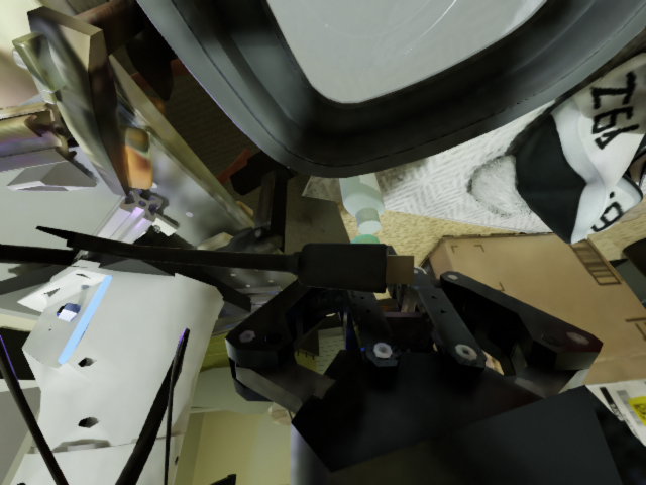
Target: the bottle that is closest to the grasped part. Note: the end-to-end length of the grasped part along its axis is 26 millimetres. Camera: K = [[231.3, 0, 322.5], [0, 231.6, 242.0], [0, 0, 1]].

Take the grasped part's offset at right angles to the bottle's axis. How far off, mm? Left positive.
6.2 mm
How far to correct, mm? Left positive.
-6.2 mm
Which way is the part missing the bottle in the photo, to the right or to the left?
It's missing it to the left.
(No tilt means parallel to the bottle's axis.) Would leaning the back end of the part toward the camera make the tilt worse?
Yes
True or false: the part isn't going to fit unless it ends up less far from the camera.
True
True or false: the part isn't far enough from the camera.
False
